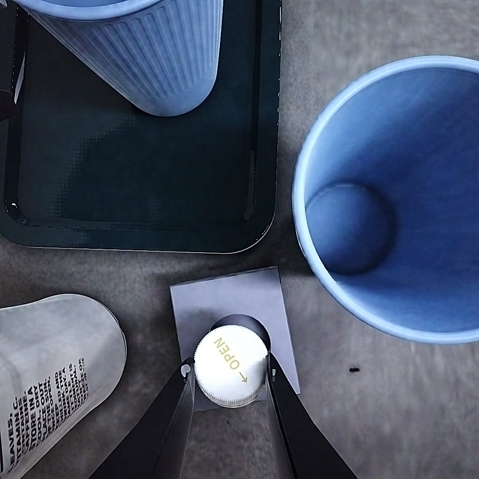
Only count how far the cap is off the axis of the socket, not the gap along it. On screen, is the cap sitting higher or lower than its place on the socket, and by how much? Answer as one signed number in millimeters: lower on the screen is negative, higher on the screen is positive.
-4.7 mm
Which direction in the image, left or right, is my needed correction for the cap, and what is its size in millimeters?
Right, 1.3 mm
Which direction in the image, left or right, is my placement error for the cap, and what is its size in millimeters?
Left, 1.3 mm
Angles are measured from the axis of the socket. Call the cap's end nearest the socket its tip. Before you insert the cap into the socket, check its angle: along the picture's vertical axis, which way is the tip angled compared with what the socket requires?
Down
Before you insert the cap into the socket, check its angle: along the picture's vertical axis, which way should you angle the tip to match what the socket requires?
Up
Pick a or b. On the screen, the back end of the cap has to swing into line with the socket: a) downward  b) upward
a
